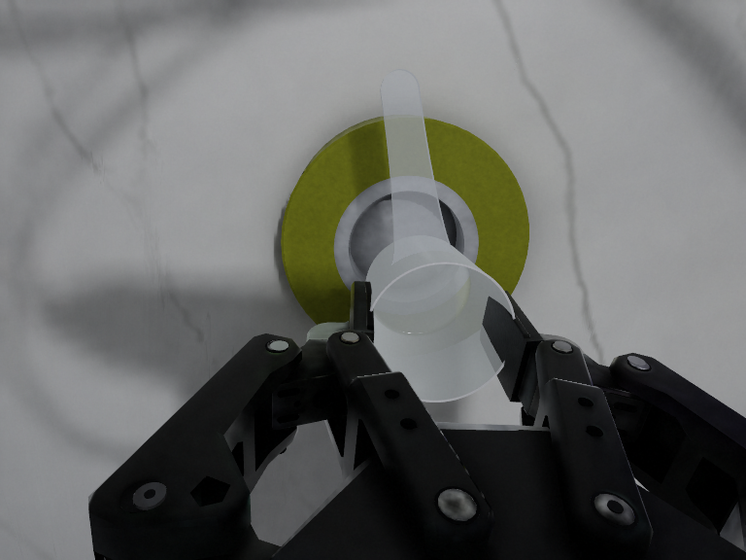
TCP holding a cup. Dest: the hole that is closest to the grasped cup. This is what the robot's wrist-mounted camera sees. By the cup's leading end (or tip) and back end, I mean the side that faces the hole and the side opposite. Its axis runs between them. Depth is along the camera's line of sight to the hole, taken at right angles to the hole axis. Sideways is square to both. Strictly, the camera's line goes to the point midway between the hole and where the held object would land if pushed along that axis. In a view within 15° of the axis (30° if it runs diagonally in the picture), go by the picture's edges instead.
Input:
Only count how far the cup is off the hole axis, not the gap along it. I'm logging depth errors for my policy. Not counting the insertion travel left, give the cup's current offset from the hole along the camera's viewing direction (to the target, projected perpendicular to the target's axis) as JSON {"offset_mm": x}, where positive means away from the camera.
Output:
{"offset_mm": 12.6}

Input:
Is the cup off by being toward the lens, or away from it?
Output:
Away from the lens, 12.6 mm.

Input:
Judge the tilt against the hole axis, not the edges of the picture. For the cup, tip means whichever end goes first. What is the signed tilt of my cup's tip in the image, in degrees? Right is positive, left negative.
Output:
-2°

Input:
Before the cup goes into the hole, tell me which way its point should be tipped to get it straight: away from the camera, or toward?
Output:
Toward

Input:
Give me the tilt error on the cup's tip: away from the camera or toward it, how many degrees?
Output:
Away from the camera, 4°

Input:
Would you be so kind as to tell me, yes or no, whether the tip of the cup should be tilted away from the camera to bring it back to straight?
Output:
No
